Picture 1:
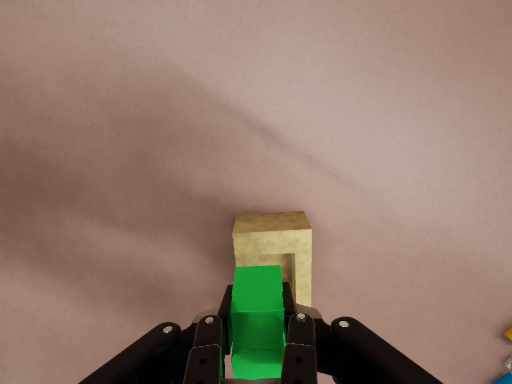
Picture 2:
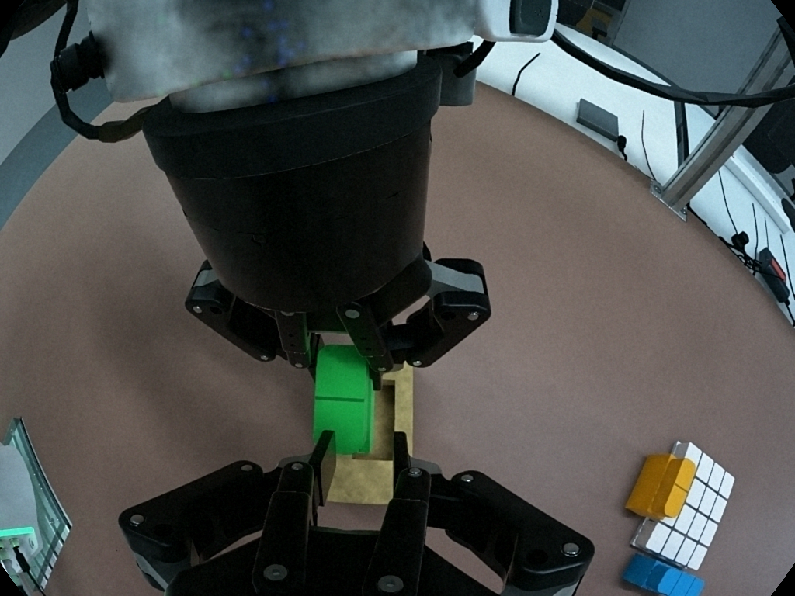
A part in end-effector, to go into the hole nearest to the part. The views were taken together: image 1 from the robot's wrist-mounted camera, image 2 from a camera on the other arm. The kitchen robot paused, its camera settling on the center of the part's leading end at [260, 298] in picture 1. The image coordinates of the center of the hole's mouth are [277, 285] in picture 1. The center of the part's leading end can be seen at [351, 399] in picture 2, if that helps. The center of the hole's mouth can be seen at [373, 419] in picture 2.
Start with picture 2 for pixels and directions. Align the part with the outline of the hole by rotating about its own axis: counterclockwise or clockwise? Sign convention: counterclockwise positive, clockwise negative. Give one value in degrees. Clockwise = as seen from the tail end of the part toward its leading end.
0
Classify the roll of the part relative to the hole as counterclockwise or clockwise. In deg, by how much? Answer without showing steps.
0°
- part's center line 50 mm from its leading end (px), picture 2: [341, 399]
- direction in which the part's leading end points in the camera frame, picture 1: [0.02, -0.40, 0.91]
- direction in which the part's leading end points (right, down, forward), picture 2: [-0.02, 0.30, 0.95]
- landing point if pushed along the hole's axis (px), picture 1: [260, 273]
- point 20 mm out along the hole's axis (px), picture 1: [279, 302]
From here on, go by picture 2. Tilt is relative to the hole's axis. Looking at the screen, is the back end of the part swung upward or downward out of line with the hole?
downward
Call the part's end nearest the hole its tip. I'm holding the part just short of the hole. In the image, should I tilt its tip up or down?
Down
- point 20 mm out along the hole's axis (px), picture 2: [372, 418]
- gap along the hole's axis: 2.87 cm
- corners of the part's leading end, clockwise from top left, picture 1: [235, 266], [280, 264], [281, 326], [242, 327]
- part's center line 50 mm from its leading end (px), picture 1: [260, 372]
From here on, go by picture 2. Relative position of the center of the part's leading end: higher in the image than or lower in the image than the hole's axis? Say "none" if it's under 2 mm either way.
higher
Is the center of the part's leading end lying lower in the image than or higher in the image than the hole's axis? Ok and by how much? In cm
higher, 1.28 cm
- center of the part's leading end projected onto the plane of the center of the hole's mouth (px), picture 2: [356, 403]
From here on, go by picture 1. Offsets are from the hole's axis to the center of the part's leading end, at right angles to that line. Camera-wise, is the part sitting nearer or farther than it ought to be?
nearer
